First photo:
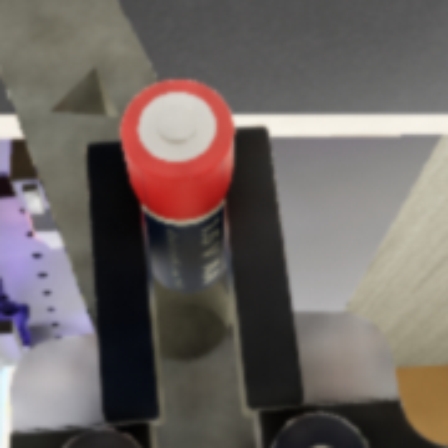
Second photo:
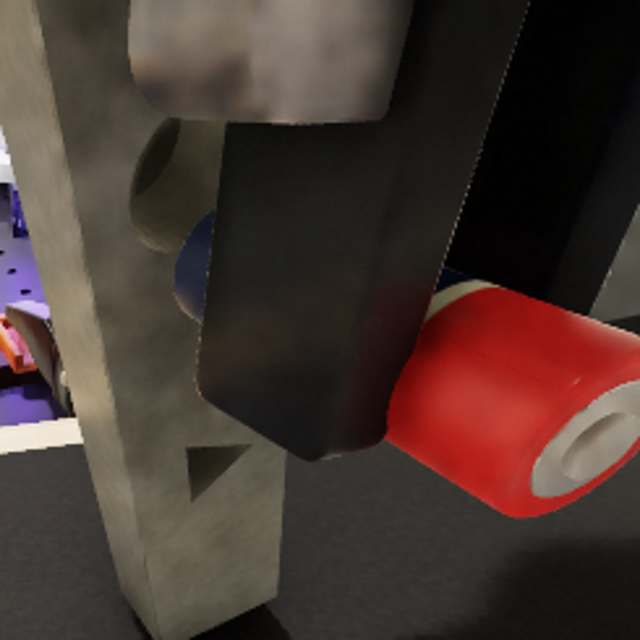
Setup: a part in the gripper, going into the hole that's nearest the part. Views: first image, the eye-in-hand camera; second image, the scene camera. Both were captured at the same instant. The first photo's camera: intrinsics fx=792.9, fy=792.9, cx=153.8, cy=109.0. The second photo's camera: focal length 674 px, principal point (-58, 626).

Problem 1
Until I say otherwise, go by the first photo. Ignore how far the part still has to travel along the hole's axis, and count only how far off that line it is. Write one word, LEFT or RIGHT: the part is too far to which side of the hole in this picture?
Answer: RIGHT
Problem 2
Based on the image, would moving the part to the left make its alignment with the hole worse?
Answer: No
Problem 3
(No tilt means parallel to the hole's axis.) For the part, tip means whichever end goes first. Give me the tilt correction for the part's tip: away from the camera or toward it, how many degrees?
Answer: Toward the camera, 6°
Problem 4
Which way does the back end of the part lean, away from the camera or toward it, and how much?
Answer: Toward the camera, 6 degrees.
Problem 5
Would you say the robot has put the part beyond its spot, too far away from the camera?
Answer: Yes
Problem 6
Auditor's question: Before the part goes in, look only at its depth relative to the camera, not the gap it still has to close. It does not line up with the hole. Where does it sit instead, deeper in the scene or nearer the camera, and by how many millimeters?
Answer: Deeper in the scene, 5 mm
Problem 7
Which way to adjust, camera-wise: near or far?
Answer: Near.
